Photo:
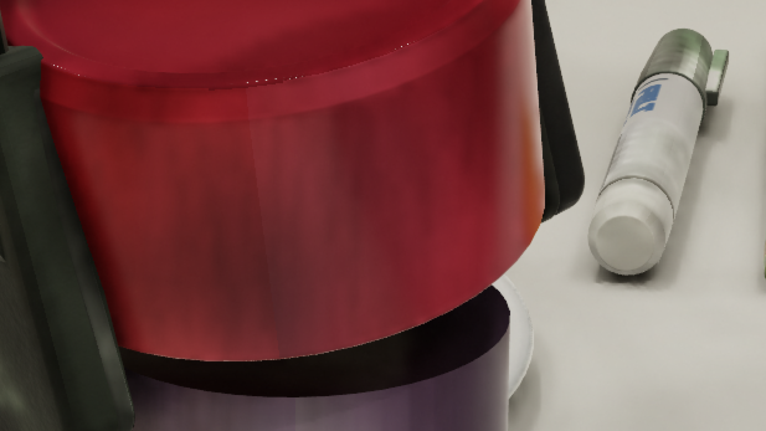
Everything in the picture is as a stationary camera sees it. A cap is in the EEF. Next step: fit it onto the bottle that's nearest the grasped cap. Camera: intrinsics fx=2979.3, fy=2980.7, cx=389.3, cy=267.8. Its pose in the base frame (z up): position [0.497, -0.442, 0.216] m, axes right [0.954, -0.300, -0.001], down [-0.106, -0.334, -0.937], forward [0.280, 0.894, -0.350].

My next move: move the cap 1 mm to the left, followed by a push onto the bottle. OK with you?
Not yet. That move goes the wrong way. Tilt the cap's back end 6° to the right and 10° further from the camera, pivoting on its leading end. Shift the cap 1 mm to the right. Then slide it straight on.
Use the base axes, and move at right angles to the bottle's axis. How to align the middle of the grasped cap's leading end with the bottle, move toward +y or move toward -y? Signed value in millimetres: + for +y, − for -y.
0
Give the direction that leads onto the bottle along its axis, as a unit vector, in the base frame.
[0.00, 0.00, -1.00]
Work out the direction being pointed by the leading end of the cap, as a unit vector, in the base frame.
[0.14, 0.13, -0.98]
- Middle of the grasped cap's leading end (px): (284, 218)
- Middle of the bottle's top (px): (295, 313)
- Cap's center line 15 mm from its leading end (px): (266, 79)
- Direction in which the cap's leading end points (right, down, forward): [0.09, 0.86, 0.50]
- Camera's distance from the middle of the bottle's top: 29.1 cm
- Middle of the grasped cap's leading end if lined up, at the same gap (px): (294, 218)
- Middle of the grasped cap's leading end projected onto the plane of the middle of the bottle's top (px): (286, 313)
